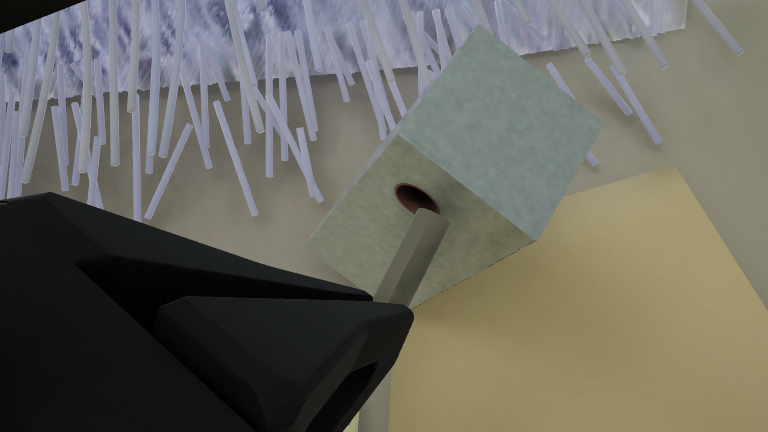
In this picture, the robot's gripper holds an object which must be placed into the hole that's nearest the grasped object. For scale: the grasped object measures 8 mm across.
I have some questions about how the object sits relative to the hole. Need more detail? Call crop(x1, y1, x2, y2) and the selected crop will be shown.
crop(330, 110, 510, 290)
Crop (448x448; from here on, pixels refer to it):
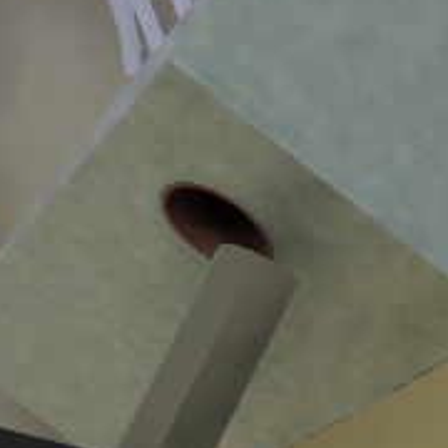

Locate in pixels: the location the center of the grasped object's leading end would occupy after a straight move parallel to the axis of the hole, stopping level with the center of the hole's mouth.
(276, 238)

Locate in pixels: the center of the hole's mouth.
(215, 227)

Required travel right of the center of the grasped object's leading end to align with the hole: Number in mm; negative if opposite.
-5.2

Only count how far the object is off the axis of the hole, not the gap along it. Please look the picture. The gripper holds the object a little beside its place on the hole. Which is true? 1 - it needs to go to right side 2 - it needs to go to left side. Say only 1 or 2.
2

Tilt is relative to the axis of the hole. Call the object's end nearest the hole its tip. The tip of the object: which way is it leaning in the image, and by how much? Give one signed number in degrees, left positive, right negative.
7°

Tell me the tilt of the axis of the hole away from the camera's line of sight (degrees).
62 deg

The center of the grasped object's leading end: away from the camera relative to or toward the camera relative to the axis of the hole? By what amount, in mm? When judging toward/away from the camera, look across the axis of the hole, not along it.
Toward, 4.7 mm

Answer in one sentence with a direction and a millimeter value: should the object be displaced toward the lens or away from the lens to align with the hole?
It should be displaced 4.7 mm away from the lens.

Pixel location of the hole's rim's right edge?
(264, 259)

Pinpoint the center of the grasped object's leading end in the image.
(260, 263)

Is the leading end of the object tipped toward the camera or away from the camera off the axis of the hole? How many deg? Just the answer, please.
Toward, 16 deg

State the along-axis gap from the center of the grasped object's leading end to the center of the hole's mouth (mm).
3.1 mm

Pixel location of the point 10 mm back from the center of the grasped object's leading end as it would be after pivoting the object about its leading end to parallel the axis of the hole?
(205, 346)

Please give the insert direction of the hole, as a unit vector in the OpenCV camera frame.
[0.52, -0.73, 0.44]

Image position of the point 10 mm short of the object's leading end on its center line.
(211, 360)
